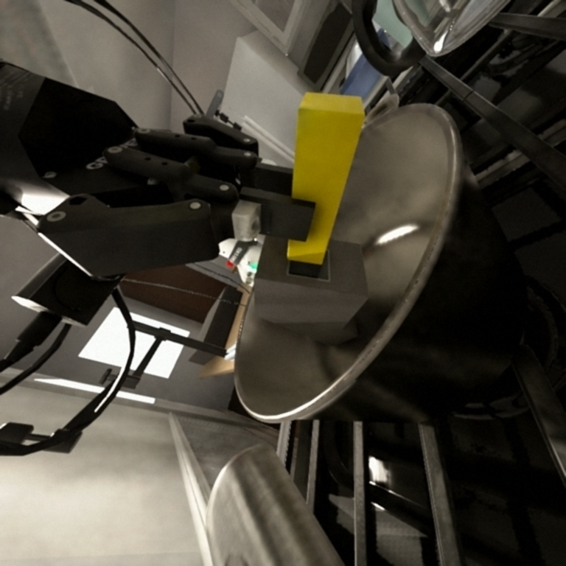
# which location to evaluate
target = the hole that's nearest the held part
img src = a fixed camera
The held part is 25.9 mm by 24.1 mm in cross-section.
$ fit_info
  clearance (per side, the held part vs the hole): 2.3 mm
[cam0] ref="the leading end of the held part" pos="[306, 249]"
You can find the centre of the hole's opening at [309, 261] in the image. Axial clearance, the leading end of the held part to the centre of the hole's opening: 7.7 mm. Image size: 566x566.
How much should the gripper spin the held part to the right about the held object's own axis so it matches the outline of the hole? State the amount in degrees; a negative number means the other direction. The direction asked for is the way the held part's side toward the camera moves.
2.9
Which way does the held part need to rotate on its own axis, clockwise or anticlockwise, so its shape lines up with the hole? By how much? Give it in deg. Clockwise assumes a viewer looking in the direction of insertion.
2.9° anticlockwise
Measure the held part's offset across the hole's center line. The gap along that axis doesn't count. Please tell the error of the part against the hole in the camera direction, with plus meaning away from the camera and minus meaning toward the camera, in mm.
+3.4 mm
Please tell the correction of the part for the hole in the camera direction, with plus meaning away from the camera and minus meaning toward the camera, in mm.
-3.4 mm
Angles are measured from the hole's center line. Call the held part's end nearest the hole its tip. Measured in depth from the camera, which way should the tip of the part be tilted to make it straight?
Toward the camera
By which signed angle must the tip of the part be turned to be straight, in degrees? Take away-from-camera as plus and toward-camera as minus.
-2.1°
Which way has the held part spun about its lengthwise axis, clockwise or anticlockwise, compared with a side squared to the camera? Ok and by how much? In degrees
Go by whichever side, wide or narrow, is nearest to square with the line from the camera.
1.1° anticlockwise
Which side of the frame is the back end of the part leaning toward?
Left
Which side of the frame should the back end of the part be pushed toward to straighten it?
Right
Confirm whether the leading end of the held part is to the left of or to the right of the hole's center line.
Left
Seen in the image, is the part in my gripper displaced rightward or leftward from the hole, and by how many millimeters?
Leftward, 4.6 mm
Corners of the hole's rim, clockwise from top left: [292, 244], [327, 250], [328, 280], [288, 273]
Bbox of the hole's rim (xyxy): [288, 244, 328, 280]
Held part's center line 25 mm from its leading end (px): [311, 220]
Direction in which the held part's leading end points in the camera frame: [-0.03, 0.58, 0.82]
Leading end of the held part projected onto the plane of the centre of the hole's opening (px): [304, 256]
